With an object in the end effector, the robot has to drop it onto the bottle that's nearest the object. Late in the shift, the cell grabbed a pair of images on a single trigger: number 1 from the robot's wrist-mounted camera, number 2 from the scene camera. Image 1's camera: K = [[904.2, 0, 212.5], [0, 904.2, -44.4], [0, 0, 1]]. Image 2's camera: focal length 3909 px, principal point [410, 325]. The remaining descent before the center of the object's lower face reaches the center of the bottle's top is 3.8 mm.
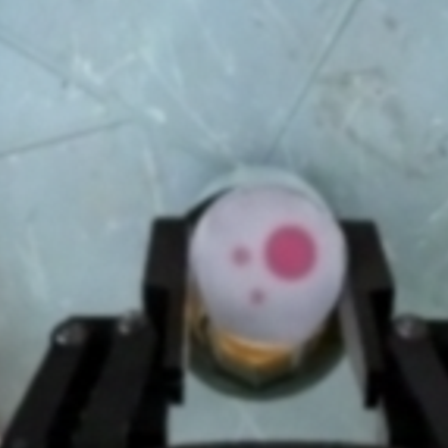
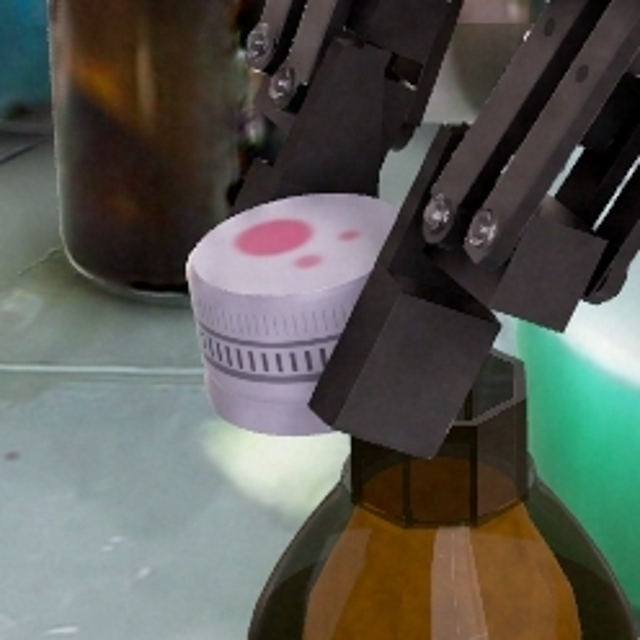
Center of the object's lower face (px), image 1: [263, 258]
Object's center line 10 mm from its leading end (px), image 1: [266, 261]

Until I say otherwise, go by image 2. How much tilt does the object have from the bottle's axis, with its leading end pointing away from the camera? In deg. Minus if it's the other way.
-1
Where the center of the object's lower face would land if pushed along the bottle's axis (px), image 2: [326, 403]
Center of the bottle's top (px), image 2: [438, 381]
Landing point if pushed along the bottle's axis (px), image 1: [263, 255]
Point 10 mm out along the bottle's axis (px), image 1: [257, 344]
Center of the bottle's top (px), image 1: [257, 331]
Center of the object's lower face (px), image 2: [325, 376]
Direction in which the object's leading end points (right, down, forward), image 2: [0.15, 0.88, 0.46]

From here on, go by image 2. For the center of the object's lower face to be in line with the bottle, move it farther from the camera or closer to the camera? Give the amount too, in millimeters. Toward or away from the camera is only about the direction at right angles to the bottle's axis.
4.9 mm farther

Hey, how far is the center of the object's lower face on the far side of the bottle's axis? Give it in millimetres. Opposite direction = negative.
-4.9
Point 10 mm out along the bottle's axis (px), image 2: [436, 310]
